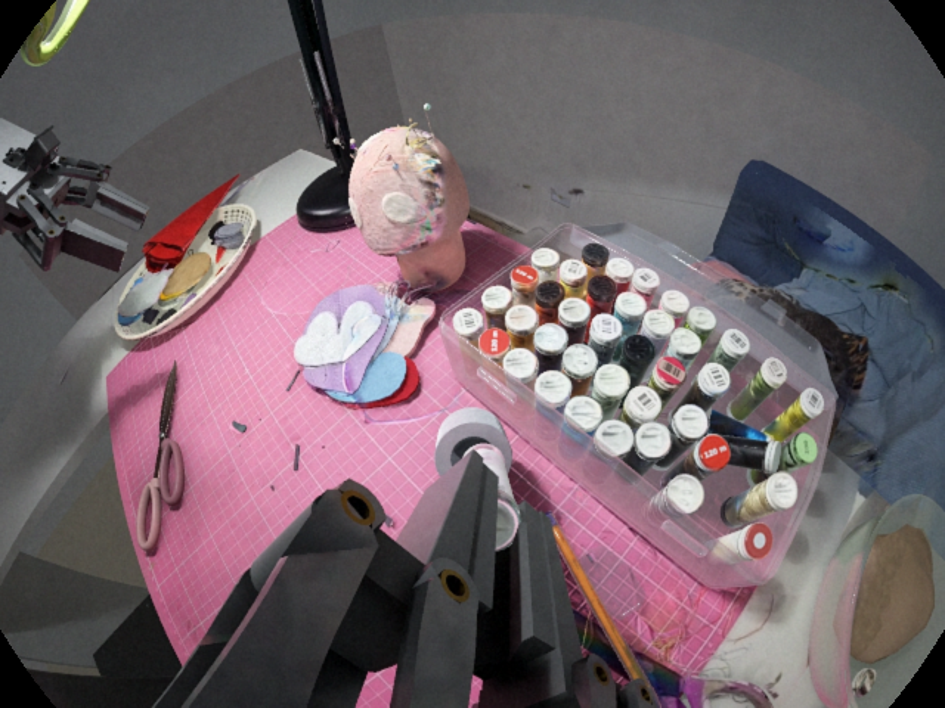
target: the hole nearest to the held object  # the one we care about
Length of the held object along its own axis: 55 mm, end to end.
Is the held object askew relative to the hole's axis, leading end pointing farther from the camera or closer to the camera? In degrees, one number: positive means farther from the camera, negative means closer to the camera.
4
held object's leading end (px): (483, 464)
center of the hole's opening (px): (473, 459)
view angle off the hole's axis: 22°
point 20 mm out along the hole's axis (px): (475, 476)
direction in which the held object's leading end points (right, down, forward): [-0.02, -0.03, 1.00]
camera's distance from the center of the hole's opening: 17.4 cm
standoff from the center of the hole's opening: 8 mm
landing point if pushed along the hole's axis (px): (482, 457)
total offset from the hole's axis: 4 mm
